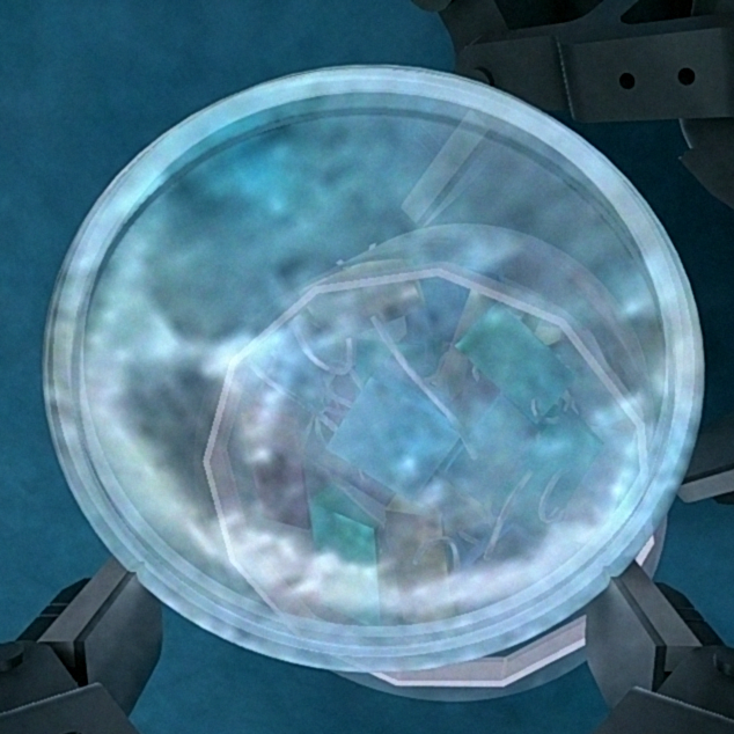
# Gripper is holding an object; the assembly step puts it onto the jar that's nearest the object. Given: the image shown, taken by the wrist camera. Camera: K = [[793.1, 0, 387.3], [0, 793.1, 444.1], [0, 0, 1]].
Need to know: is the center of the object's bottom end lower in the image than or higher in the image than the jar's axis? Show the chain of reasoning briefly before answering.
Leading end at [374, 396], jar at [415, 499]
Gap along the axis ≈ 19.9 mm
Pushed straight on, it lands at [401, 365]
Its miss has a component of 132.7 px up in the image
Scale that way ≈ 4.73 px/mm
Offset = 132.7 / 4.73 = 28.1 mm
Answer: higher
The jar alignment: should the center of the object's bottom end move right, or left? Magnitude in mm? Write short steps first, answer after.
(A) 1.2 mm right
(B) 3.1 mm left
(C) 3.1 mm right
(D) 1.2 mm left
Leading end at [374, 396], jar at [415, 499]
Gap along the axis ≈ 19.9 mm
Pushed straight on, it lands at [401, 365]
Its miss has a component of 15.6 px left
Scale that way ≈ 4.96 px/mm
Offset = 15.6 / 4.96 = 3.1 mm
Answer: C
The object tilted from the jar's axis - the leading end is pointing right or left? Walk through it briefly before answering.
Leading end at [374, 396]
10 mm back along its center line: [373, 423]
If it were straight, that would be at [358, 416]
The difference has a component of 14.5 px right
At about 6.14 px/mm, that's 14.5 / 6.14 = 2.4 mm
Its rear end leans asin(2.4 / 10) = 14° that way, so its leading end points left
Answer: left
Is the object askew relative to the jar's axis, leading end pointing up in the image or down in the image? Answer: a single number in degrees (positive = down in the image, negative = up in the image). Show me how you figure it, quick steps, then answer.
Leading end at [374, 396]
10 mm back along its center line: [373, 423]
If it were straight, that would be at [358, 416]
The difference has a component of 6.6 px down in the image
At about 5.98 px/mm, that's 6.6 / 5.98 = 1.1 mm
Its rear end leans asin(1.1 / 10) = 6° that way, so its leading end points up in the image
Answer: -6
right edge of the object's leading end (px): [677, 390]
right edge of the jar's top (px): [654, 525]
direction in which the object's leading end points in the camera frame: [0.01, -0.47, 0.88]
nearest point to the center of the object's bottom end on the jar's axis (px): [392, 545]
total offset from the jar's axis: 28.2 mm
